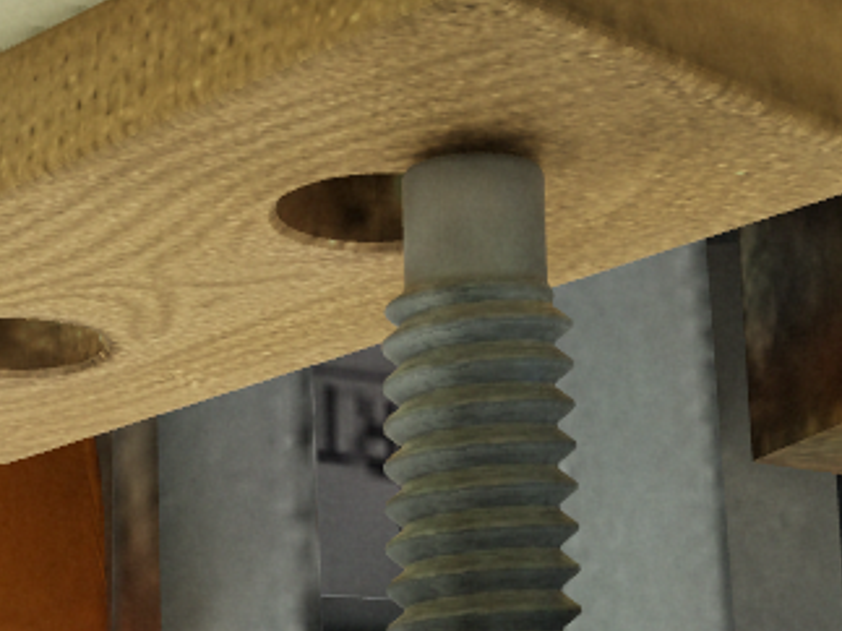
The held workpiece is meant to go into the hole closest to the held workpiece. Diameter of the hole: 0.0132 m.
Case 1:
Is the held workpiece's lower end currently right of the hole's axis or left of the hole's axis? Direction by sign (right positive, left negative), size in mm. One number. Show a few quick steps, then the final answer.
Leading end at (472, 167), hole at (379, 213)
Gap along the axis ≈ 0.7 mm
Pushed straight in, it lands at (472, 156)
Its miss has a component of 94.8 px right
Scale that way ≈ 16.31 px/mm
Offset = 94.8 / 16.31 = 5.8 mm
Final answer: +5.8
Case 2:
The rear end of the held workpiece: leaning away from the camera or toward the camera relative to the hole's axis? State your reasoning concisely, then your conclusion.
If it were straight, the held workpiece would be seen about 68° from end-on
It's seen about 76° from end-on
Its rear end leans 76 - 68 = 8° away from the camera, so its leading end points toward the camera
Final answer: Away
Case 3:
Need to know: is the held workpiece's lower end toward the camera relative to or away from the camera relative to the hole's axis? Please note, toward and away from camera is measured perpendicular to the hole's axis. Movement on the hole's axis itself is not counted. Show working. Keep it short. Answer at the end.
Leading end at (472, 167), hole at (379, 213)
Gap along the axis ≈ 0.7 mm
Pushed straight in, it lands at (472, 156)
Its miss has a component of 53.4 px toward the camera
Scale that way ≈ 5.89 px/mm
Offset = 53.4 / 5.89 = 9.1 mm
Final answer: Toward
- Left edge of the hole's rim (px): (275, 218)
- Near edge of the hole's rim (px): (376, 175)
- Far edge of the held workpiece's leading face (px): (472, 184)
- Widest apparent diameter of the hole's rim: 209 px
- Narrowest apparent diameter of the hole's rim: 73 px
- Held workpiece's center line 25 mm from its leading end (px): (482, 581)
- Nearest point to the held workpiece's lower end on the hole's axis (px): (379, 224)
